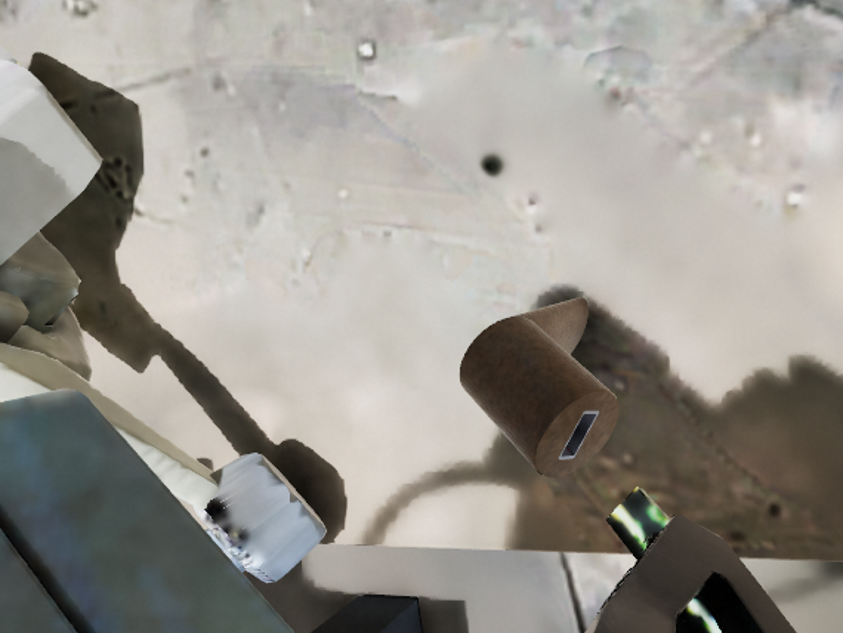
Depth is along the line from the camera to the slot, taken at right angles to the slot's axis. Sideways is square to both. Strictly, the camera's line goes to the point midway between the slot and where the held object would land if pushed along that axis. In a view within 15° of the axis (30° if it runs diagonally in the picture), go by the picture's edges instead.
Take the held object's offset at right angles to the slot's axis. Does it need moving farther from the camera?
No.

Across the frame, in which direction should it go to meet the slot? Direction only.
right

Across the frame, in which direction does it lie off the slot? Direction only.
left

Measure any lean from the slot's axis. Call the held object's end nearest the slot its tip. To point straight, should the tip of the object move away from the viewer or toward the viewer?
away

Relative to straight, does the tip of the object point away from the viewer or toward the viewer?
toward

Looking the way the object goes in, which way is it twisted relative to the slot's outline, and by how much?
Clockwise, 20.4°

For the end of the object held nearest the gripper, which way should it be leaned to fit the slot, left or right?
right
